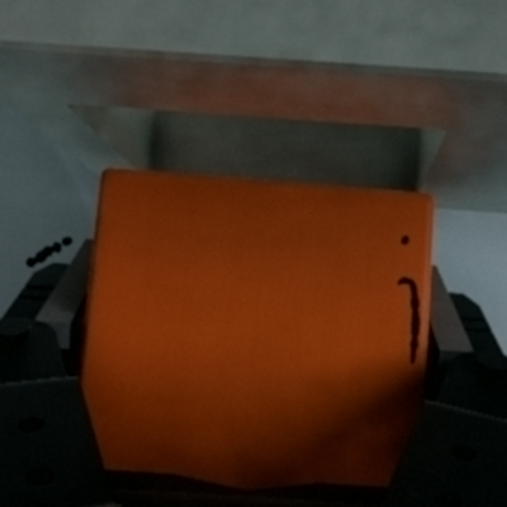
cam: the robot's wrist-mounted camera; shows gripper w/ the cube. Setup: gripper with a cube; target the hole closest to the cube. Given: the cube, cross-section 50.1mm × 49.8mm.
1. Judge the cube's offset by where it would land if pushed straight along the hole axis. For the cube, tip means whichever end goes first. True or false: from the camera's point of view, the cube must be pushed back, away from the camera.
False
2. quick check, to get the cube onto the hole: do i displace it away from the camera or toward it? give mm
toward the camera, 16.0 mm
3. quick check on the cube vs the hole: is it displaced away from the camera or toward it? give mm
away from the camera, 16.0 mm
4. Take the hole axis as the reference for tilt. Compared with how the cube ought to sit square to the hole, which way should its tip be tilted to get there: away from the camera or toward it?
Away from the camera
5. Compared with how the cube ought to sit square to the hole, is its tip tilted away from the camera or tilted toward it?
Toward it
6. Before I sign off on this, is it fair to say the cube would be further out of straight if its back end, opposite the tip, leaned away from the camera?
Yes
